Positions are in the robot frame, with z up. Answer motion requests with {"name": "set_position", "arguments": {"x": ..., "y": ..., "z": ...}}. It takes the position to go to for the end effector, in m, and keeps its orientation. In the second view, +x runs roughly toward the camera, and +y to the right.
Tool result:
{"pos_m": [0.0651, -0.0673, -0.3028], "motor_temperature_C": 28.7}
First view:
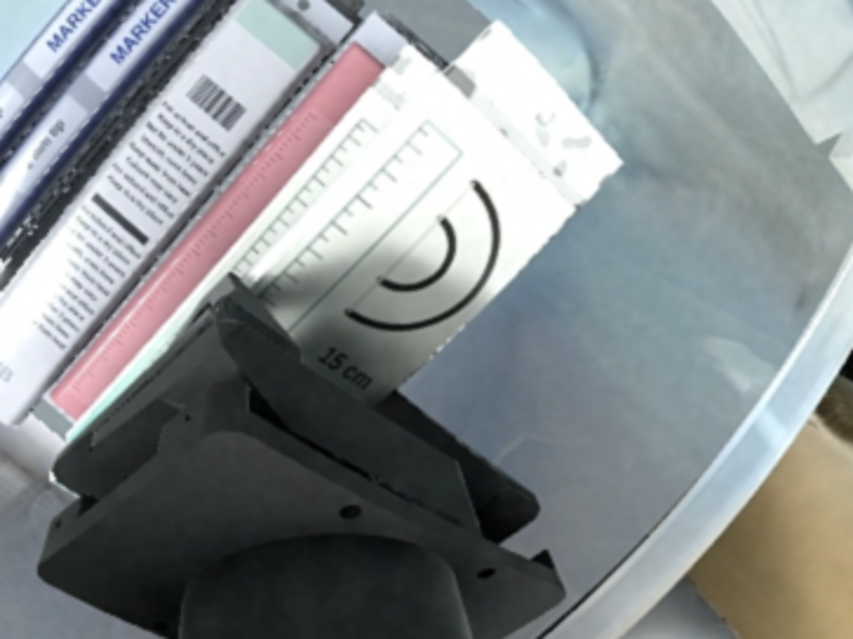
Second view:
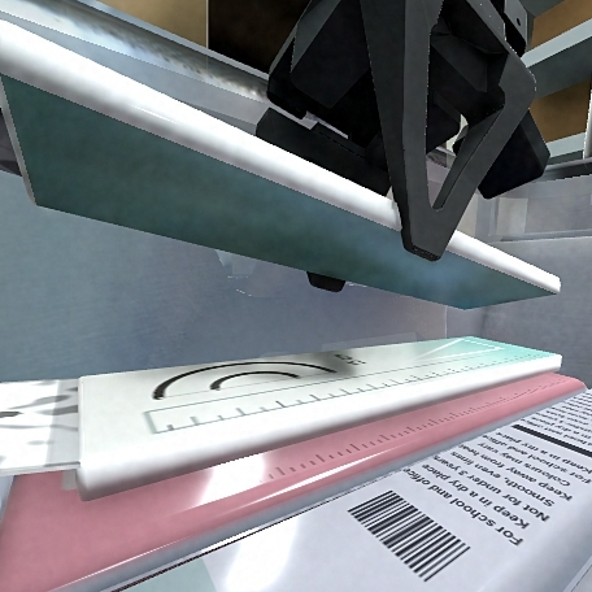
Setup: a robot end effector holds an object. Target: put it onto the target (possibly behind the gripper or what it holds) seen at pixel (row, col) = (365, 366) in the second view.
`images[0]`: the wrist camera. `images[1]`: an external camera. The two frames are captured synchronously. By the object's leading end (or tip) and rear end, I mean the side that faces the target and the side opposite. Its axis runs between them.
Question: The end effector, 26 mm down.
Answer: {"name": "set_position", "arguments": {"x": 0.0651, "y": -0.0673, "z": -0.3288}}
